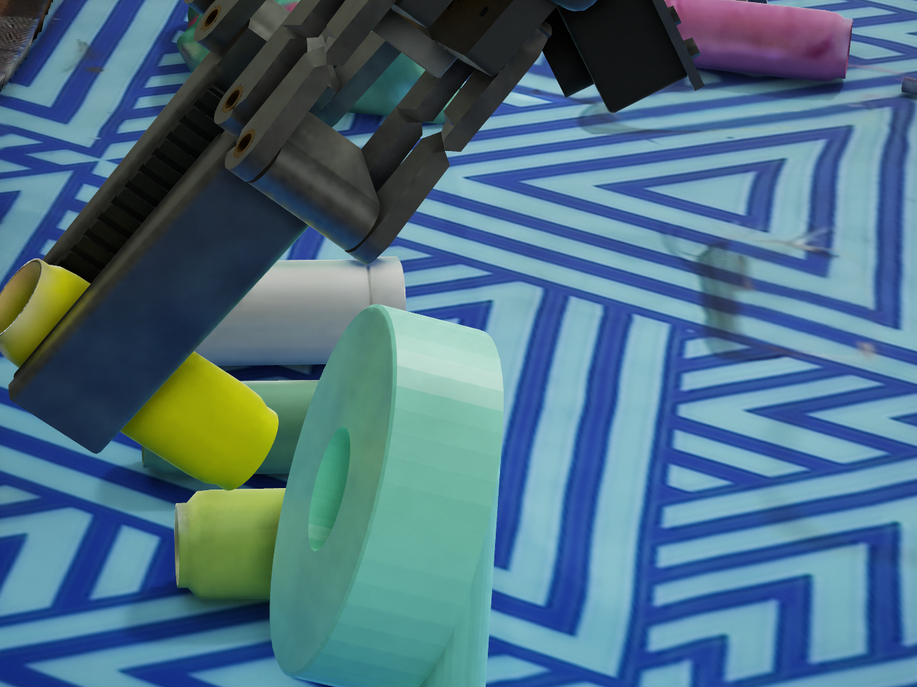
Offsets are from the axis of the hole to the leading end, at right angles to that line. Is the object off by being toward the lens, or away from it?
Away from the lens, 5 mm.

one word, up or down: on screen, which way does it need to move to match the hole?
down

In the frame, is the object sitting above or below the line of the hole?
Above

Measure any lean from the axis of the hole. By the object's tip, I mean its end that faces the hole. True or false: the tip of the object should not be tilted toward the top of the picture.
False

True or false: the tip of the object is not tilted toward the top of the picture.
True

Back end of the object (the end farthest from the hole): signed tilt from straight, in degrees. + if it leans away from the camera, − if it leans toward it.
-11°
